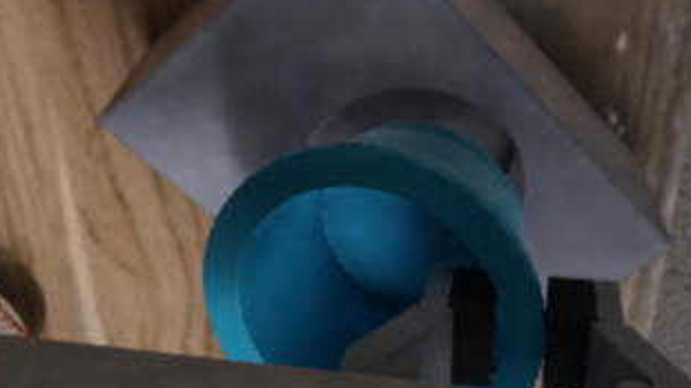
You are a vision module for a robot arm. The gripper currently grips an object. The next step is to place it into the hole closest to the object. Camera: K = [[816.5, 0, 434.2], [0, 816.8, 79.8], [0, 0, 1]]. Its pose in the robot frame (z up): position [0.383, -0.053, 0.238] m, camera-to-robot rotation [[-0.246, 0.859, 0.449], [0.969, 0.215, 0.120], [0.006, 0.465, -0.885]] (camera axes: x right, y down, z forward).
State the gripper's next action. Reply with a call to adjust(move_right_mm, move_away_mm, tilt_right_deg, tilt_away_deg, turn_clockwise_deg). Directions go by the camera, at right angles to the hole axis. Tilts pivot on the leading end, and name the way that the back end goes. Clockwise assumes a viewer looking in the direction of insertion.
adjust(-2.3, 5.2, 15, 9, 0)
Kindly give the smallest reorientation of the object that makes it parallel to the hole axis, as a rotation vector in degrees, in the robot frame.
[-17, 5, 0]
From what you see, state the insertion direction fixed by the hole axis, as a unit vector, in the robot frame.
[0.00, 0.00, -1.00]
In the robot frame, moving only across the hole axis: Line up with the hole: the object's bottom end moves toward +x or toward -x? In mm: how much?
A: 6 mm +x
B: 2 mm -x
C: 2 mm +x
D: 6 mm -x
A
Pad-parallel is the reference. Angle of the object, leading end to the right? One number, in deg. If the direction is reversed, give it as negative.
7
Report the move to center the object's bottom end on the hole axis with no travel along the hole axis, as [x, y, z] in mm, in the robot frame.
[5.6, -1.1, 0.0]
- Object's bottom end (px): [418, 221]
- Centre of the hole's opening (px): [411, 188]
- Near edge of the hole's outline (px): [413, 87]
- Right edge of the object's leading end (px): [523, 237]
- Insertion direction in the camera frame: [-0.01, -0.47, 0.89]
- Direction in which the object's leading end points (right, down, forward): [0.25, -0.30, 0.92]
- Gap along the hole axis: 22 mm
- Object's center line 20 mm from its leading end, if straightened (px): [417, 273]
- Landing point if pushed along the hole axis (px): [419, 173]
